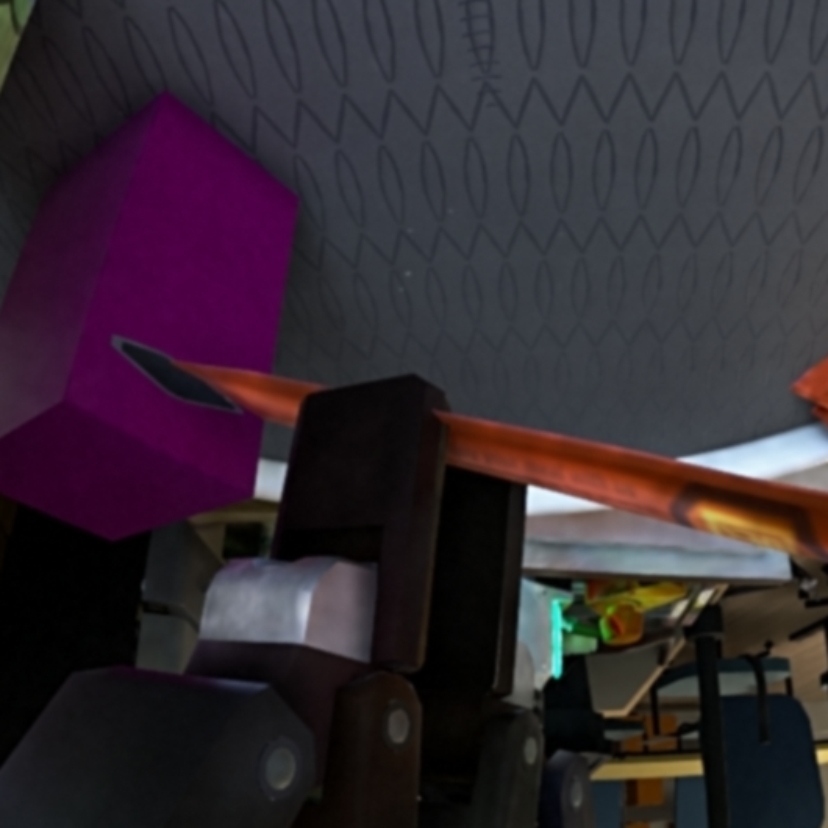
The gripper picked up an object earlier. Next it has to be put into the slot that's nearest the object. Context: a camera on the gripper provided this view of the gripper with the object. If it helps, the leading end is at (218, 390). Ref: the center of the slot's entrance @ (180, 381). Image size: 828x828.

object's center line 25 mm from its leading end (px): (308, 412)
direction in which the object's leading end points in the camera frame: [-0.79, -0.15, 0.60]
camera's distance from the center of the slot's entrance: 15.8 cm
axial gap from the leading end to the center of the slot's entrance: 0.0048 m
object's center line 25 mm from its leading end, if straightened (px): (314, 347)
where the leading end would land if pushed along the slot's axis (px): (202, 398)

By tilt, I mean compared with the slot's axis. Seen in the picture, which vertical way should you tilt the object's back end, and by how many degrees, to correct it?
Up, 21.7°

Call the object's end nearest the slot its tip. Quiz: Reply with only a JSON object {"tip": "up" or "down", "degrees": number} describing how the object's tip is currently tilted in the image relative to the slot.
{"tip": "up", "degrees": 21.7}

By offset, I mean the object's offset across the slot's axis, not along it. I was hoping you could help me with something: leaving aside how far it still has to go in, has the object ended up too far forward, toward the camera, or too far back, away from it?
back

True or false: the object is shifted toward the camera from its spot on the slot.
False

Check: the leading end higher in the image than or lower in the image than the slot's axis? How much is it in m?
0.0046 m lower

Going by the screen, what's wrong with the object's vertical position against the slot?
It's low

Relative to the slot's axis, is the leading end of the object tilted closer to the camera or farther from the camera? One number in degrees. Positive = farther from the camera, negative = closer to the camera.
+14.1

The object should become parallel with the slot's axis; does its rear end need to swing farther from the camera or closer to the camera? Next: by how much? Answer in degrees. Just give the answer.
14.1° farther
